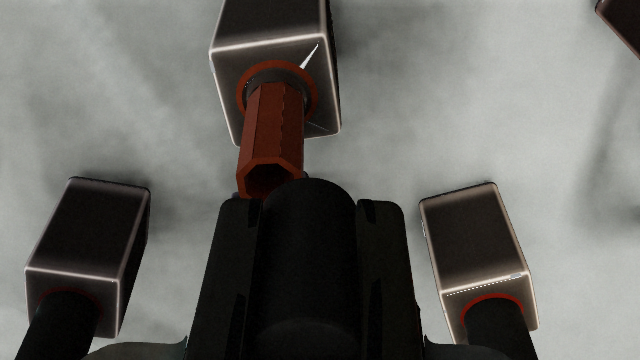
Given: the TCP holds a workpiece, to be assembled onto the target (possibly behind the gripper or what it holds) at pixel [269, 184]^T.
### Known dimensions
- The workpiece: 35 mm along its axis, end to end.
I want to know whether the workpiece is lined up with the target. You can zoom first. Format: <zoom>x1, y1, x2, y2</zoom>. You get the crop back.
<zoom>190, 80, 470, 360</zoom>
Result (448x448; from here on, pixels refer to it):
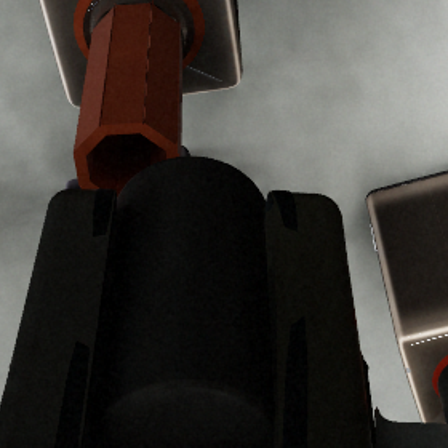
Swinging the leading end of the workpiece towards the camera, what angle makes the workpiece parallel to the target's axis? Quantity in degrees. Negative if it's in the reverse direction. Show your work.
If it were straight, the workpiece would be seen about 40° from end-on
It's seen about 33° from end-on
Its back end leans 40 - 33 = 7° nearer to the camera, so its leading end points further from the camera
=> 7
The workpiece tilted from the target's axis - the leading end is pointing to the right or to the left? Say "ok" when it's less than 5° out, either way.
ok
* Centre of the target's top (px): (127, 166)
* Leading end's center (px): (190, 223)
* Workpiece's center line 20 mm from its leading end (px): (189, 344)
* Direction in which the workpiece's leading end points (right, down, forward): [-0.01, -0.49, 0.87]
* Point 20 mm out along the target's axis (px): (117, 287)
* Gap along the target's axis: 10.1 mm
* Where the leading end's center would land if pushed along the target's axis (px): (190, 166)
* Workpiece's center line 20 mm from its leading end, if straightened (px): (190, 364)
